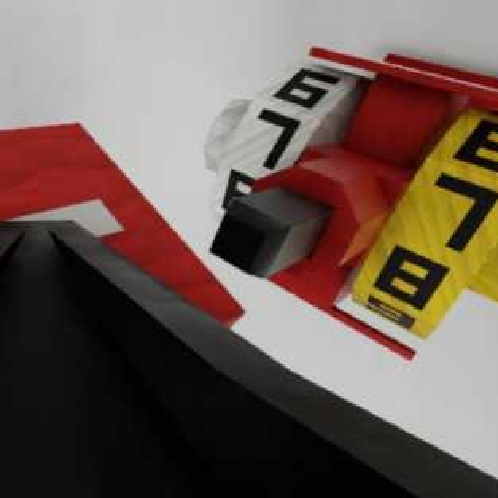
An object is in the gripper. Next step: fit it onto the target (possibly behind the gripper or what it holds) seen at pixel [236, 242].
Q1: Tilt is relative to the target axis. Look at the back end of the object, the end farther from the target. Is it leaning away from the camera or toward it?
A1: Away
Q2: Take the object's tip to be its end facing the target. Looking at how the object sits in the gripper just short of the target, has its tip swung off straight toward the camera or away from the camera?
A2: Its tip has swung 7.4° toward the camera.
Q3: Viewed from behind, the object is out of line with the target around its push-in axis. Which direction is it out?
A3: Clockwise
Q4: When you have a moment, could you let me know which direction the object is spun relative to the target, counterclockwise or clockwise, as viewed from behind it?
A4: Clockwise
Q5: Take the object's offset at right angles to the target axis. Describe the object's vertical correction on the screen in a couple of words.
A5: Move it down
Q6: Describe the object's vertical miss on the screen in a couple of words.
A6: Too far up
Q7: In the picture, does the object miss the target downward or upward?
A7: It misses upward in the picture.
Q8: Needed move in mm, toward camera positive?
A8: 4.0 mm
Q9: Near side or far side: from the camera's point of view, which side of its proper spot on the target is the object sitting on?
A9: Far side
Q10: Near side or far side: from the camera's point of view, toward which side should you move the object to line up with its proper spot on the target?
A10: Near side
